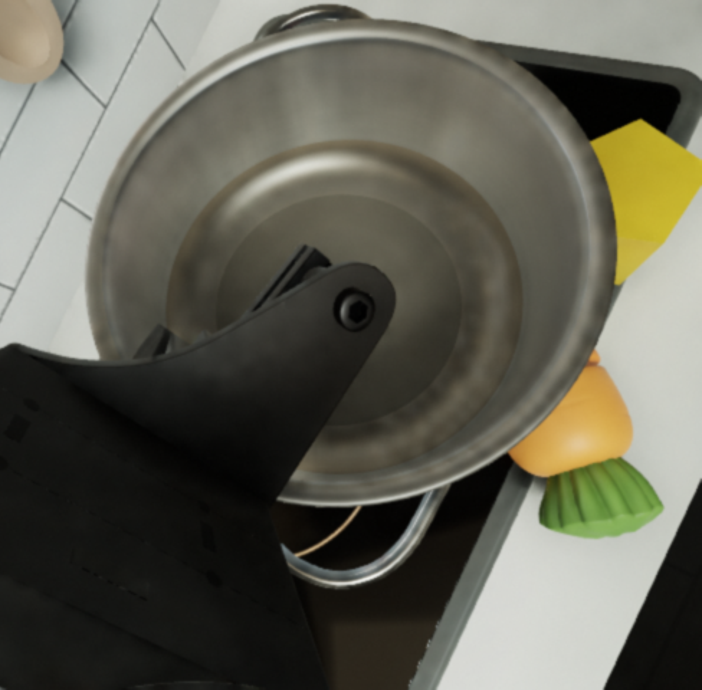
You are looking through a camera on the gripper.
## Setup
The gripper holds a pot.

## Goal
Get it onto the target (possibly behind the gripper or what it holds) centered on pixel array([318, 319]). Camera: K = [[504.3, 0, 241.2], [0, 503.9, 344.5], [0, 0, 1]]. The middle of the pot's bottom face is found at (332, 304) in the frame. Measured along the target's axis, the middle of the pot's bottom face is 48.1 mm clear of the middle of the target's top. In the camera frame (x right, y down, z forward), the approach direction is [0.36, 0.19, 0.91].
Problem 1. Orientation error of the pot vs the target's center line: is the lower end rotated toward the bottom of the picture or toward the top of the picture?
Down
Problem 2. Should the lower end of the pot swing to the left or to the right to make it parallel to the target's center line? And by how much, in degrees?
Right, 8°
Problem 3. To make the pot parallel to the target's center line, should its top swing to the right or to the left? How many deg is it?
Left, 8°
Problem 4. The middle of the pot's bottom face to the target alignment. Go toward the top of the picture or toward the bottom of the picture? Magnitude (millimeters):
Up, 8.3 mm
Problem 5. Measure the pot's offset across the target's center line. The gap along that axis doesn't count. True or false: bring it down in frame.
False
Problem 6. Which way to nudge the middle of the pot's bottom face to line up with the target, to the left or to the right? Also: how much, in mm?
Left, 15.4 mm
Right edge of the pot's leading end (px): (487, 295)
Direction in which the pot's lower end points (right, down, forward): [0.23, 0.23, 0.95]
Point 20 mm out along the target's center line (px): (306, 307)
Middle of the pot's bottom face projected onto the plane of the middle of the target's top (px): (354, 335)
